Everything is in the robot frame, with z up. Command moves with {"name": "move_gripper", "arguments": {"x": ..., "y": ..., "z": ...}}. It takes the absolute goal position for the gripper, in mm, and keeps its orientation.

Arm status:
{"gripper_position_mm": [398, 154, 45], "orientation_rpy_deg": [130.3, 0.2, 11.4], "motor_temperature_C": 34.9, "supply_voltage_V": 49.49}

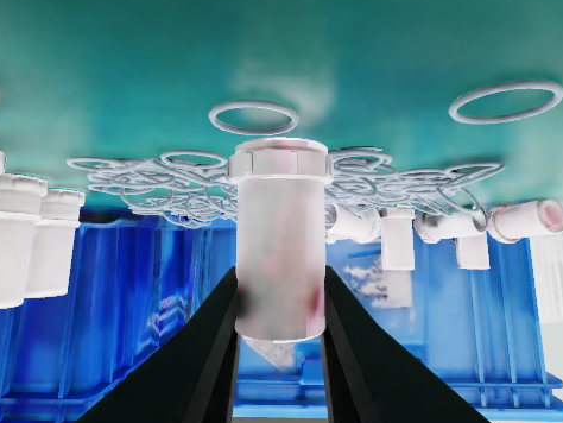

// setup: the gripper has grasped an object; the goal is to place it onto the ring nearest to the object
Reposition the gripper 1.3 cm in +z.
{"name": "move_gripper", "arguments": {"x": 398, "y": 154, "z": 58}}
